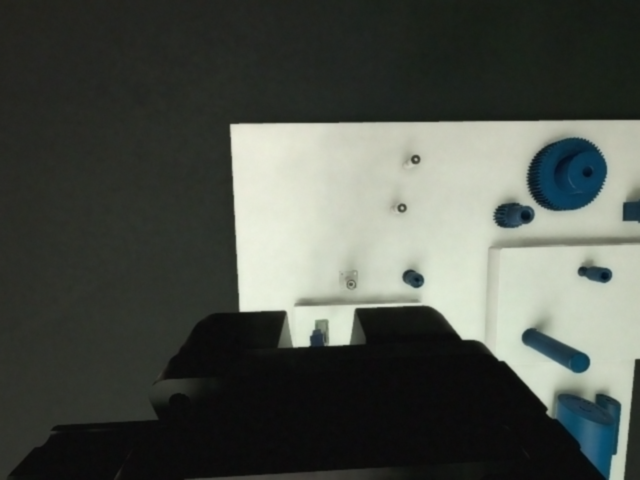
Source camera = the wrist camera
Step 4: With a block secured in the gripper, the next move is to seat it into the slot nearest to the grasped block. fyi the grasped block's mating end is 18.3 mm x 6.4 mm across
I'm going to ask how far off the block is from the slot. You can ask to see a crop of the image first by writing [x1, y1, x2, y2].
[280, 270, 380, 370]
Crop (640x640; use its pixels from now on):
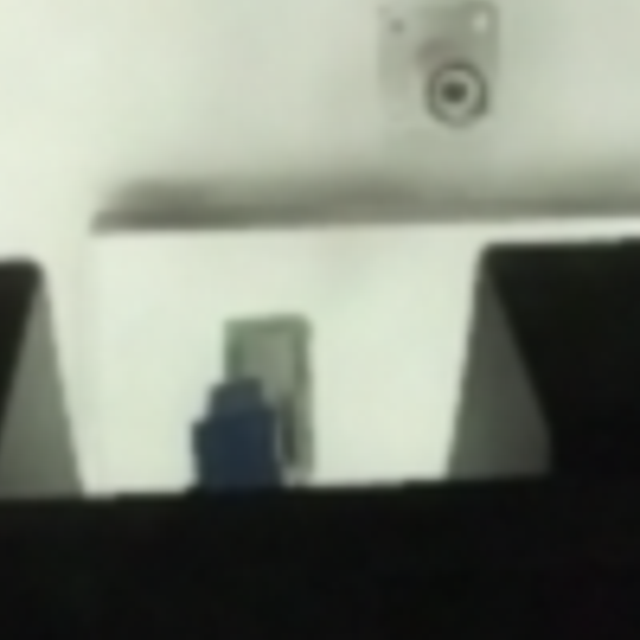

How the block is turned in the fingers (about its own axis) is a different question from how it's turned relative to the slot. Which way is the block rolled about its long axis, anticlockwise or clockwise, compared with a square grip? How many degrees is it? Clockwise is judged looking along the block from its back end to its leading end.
Anticlockwise, 8.4°

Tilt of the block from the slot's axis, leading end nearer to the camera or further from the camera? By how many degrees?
Further, 0.9°

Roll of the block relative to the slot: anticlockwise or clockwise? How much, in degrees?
Anticlockwise, 8.8°

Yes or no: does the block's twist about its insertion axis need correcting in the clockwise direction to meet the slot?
Yes

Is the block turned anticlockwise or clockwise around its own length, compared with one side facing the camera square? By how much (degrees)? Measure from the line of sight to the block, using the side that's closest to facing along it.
Anticlockwise, 8.4°

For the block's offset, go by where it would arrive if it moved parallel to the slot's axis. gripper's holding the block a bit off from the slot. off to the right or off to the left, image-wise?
to the left

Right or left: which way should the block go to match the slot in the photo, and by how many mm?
Right, 3.2 mm

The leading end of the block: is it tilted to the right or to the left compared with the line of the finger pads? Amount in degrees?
Hard to tell from this view: somewhere between 13.0° left and 15.0° right. I'd look again from closer, or from another side.

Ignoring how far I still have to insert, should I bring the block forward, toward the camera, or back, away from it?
I should bring it back.

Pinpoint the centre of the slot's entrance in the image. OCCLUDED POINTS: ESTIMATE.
[269, 399]

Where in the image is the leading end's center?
[247, 455]

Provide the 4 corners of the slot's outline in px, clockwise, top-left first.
[241, 333], [295, 331], [297, 464], [244, 466]

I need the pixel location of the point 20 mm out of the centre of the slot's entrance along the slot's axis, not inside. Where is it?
[275, 478]

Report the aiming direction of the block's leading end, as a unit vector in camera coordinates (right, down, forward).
[-0.02, -0.06, 1.00]

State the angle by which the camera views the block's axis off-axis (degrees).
28.6°

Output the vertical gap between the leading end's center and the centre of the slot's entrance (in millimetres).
29.8 mm

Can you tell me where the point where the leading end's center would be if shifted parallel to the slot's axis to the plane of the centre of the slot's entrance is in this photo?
[242, 339]

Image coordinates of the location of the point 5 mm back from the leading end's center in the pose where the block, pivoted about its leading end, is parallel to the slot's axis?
[248, 479]

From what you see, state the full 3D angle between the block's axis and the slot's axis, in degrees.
0.9°
